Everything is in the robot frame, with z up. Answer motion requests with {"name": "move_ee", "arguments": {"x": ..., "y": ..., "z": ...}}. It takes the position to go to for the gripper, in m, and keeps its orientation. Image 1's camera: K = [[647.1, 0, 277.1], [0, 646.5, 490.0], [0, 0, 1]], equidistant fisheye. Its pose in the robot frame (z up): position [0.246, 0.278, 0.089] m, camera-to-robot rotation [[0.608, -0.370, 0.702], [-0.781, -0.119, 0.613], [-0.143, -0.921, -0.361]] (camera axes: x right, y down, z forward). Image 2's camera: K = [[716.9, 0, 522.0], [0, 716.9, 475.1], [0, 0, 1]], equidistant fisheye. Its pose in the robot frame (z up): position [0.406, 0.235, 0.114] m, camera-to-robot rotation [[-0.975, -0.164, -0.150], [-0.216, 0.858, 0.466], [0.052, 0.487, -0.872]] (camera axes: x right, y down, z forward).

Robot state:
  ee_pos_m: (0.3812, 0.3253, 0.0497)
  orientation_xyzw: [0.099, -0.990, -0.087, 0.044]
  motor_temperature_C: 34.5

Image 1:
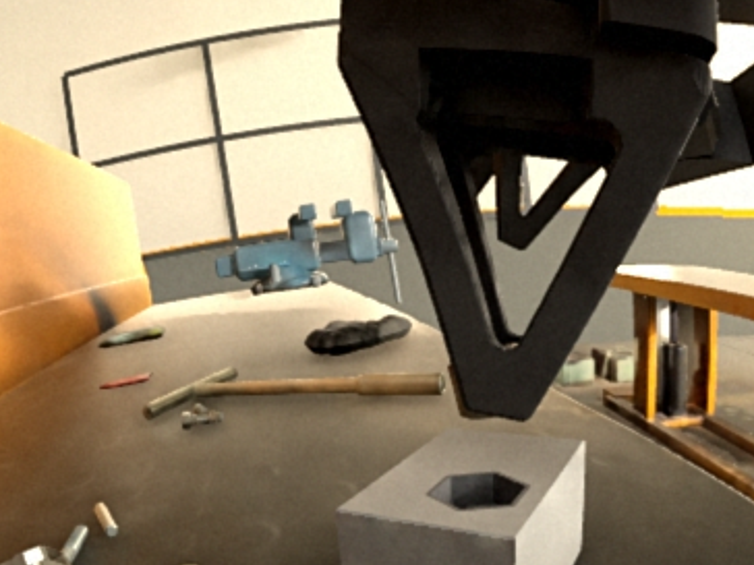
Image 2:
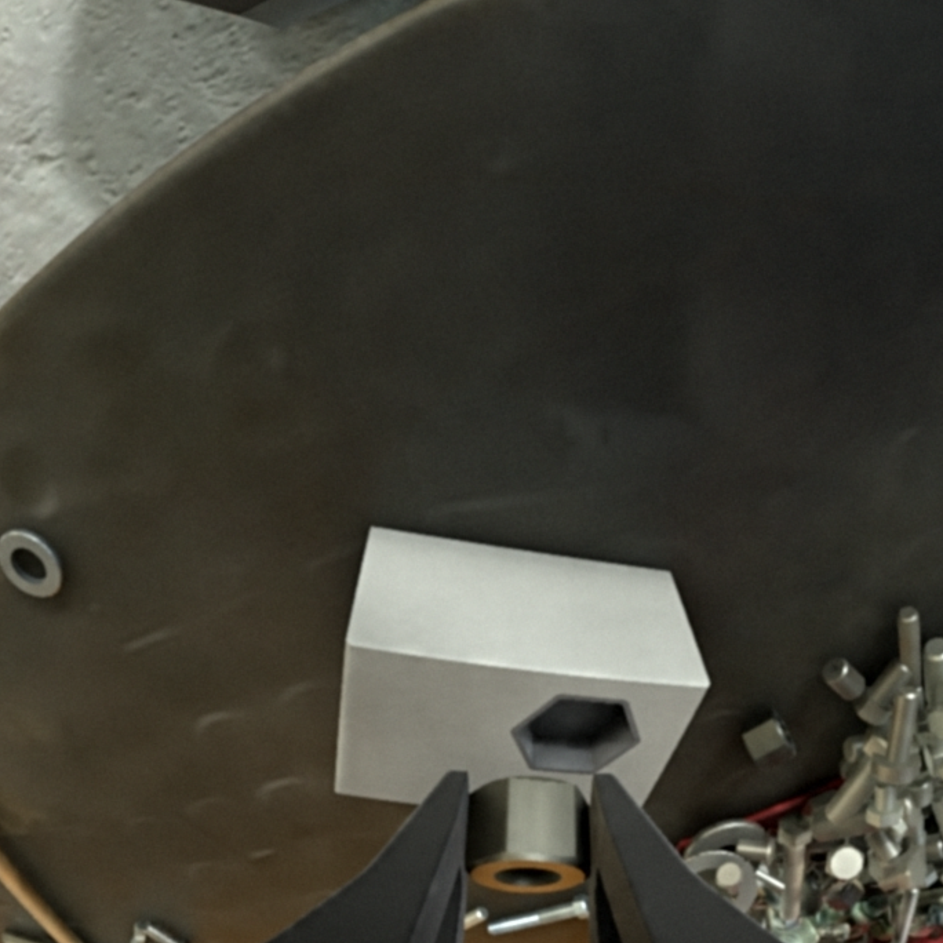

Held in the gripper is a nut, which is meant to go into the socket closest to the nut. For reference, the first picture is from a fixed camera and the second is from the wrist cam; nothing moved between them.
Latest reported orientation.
[0.099, -0.990, -0.087, 0.044]
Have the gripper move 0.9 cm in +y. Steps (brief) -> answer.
Now at (0.3812, 0.3253, 0.0497)
Move by (0.0000, 0.0090, 0.0000)
x: 0.3812 + 0.0000 = 0.3812
y: 0.3253 + 0.0090 = 0.3343
z: 0.0497 + 0.0000 = 0.0497
Answer: {"name": "move_ee", "arguments": {"x": 0.3812, "y": 0.3343, "z": 0.0497}}
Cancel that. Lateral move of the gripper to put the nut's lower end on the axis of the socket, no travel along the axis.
{"name": "move_ee", "arguments": {"x": 0.3711, "y": 0.3278, "z": 0.0497}}
